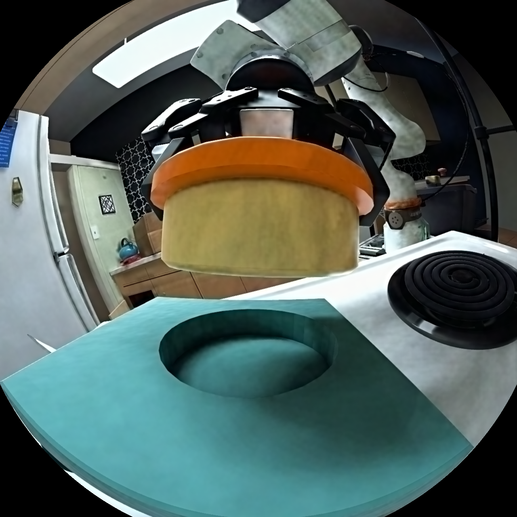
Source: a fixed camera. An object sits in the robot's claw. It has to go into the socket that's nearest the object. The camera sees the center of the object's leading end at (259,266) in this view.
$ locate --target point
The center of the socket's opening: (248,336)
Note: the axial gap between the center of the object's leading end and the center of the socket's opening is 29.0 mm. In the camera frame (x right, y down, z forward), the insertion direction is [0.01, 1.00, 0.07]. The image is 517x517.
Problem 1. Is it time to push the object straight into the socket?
No. Swing the object's tail end 3° to the left and 2° toward the viewer, pivoting on its leading end. Shift the object 4.8 mm to the left and 1.8 mm away from the viewer. Then slide it straight in.
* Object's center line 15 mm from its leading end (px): (261,224)
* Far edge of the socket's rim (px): (249,309)
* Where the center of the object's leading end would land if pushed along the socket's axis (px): (260,338)
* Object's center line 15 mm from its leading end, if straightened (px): (259,224)
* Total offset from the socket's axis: 5.1 mm
